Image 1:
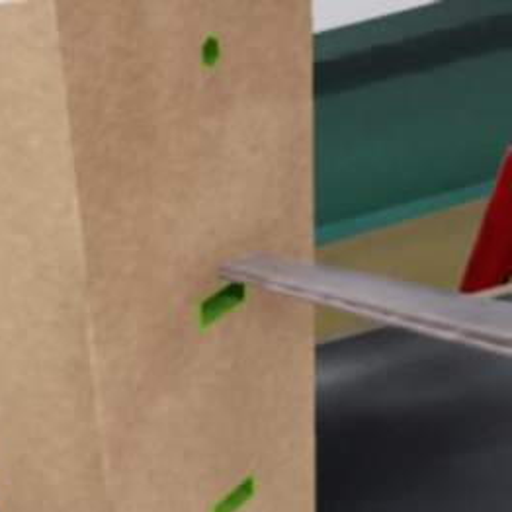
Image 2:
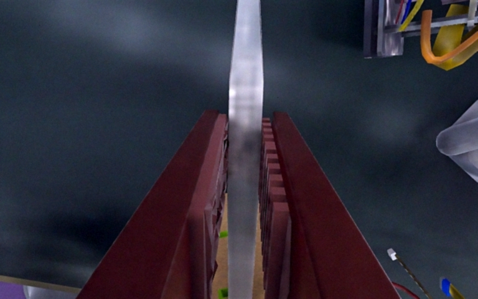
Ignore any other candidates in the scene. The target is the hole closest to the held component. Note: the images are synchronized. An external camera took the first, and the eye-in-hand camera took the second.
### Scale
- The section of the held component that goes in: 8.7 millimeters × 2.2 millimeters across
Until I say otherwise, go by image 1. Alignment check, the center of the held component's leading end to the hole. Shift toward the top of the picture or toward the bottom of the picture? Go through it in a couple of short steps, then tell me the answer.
Leading end at (240, 264), hole at (223, 301)
Gap along the axis ≈ 4.3 mm
Pushed straight in, it lands at (211, 260)
Its miss has a component of 38.6 px toward the top of the picture
Scale that way ≈ 7.46 px/mm
Offset = 38.6 / 7.46 = 5.2 mm
Answer: down
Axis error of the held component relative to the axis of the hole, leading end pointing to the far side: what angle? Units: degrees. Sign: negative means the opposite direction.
10
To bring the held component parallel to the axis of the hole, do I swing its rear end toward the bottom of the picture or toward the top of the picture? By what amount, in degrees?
4° up
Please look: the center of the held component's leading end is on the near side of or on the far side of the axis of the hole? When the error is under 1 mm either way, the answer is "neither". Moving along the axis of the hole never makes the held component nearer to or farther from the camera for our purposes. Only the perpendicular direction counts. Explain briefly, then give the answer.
Image 1: leading end at (240, 264), hole at (223, 301)
Image 2: leading end at (240, 297), hole at (234, 291)
Let g be the gap along the axis, d the offset away from image 1's camera, and s the offset downward in image 1
s ≈ -5.2 mm
In image 1 it looks 1.0 mm out along the axis: 0.86 g + 0.5 d + 0.01 s = 1.0
In image 2 it looks 1.4 mm across the axis (right is positive): -0.83 d + 0.56 s = 1.4
Solving: g = 4.2 mm, d = -5.2 mm
Answer: near side
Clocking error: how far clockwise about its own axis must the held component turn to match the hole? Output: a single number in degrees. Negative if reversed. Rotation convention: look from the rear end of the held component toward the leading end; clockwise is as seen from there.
-9
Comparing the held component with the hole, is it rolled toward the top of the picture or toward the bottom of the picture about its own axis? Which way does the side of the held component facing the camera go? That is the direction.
up
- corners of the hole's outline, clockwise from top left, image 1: (201, 303), (243, 275), (244, 299), (202, 328)
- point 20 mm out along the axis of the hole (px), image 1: (370, 330)
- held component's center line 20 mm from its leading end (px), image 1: (382, 298)
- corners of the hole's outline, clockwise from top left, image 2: (221, 289), (246, 284), (247, 292), (221, 297)
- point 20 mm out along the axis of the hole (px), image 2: (224, 251)
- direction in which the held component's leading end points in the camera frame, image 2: [-0.03, 0.91, 0.41]
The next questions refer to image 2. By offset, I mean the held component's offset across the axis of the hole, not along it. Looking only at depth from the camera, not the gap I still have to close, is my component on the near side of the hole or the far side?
It's on the near side.
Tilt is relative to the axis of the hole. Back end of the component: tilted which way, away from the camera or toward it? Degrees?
Toward the camera, 2°
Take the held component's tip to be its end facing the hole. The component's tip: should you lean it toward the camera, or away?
toward
